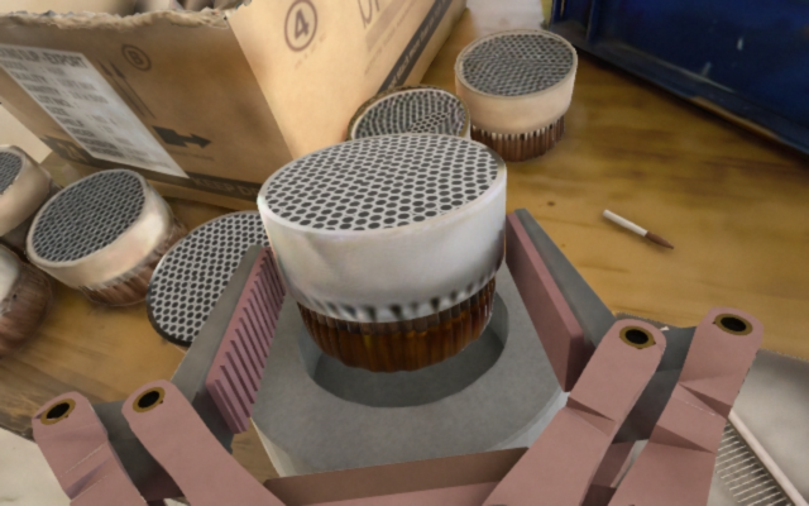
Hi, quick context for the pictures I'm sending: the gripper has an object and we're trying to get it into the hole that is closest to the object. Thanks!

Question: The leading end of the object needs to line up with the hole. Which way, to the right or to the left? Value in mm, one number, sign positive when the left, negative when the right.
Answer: 0
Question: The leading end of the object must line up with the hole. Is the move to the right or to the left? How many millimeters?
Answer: 0 mm
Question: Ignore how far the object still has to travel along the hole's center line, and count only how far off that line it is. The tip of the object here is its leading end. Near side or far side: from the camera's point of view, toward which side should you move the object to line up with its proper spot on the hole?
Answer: Near side
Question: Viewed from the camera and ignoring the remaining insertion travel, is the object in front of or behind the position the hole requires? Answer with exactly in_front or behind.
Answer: behind
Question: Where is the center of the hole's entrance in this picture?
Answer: x=402, y=320
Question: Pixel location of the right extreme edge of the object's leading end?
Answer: x=490, y=288
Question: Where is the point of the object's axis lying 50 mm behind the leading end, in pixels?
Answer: x=382, y=190
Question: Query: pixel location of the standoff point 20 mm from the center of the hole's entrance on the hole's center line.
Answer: x=395, y=279
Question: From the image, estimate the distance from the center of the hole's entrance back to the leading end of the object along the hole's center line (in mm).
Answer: 2 mm
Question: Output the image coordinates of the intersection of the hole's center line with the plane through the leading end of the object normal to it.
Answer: x=401, y=315
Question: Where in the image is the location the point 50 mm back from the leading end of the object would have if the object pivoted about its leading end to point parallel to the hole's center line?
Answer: x=380, y=189
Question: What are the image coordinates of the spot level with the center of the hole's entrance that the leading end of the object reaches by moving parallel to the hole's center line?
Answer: x=399, y=307
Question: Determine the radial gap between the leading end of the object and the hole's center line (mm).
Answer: 8 mm
